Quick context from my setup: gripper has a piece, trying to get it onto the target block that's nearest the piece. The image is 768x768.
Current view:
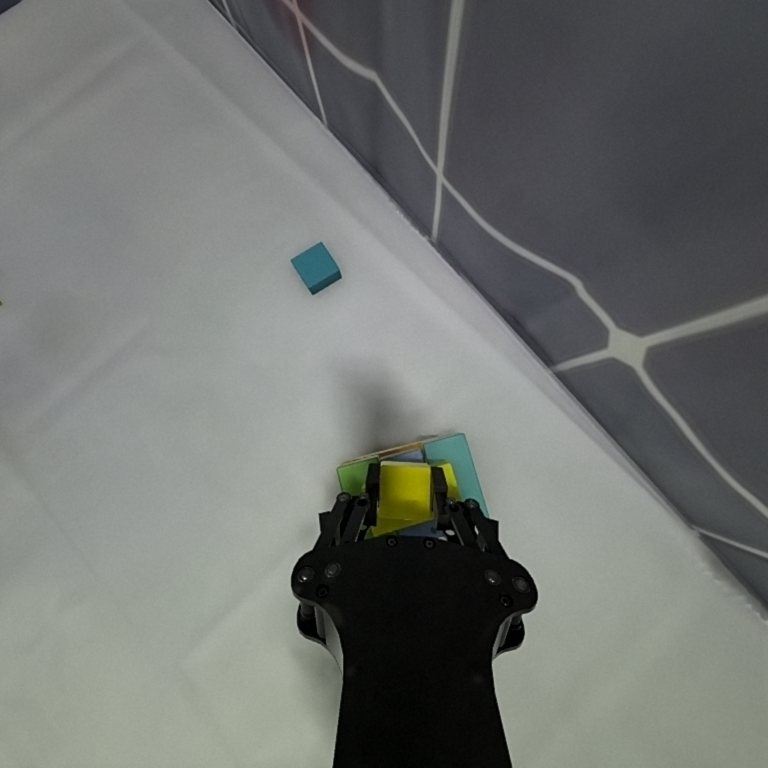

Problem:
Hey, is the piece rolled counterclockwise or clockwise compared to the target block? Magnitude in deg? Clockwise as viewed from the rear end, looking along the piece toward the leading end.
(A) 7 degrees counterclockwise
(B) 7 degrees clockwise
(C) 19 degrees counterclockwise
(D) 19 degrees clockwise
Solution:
D
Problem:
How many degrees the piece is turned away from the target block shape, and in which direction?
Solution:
19° clockwise
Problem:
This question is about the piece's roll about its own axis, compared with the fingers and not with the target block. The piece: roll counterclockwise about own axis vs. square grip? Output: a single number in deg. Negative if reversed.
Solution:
-1
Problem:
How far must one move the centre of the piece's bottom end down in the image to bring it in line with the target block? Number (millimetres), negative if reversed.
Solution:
+8.4
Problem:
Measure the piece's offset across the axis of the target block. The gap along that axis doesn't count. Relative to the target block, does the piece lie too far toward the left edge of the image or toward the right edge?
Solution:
It lies too far toward the left edge.
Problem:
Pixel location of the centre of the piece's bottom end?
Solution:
(403, 486)
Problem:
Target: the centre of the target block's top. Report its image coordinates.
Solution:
(412, 499)
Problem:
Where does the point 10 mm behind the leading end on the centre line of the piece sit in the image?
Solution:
(404, 490)
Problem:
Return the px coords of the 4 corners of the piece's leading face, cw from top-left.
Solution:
(381, 460), (428, 463), (426, 512), (378, 510)
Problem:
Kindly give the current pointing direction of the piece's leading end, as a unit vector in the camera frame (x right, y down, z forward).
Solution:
[0.02, 0.09, 1.00]
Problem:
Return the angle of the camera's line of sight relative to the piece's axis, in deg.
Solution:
14 degrees
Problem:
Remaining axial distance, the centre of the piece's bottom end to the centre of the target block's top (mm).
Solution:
Can't tell exactly from nearly end-on: probably 0 to 18 mm. A look from the side would settle it.
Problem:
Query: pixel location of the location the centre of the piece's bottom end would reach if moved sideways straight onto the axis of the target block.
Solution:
(412, 500)
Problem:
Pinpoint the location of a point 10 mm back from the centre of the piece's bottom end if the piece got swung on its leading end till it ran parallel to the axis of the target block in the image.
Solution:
(404, 490)
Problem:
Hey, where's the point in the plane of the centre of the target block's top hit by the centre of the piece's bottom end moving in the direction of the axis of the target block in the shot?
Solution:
(403, 485)
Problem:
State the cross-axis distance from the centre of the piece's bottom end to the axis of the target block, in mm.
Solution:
10.1 mm
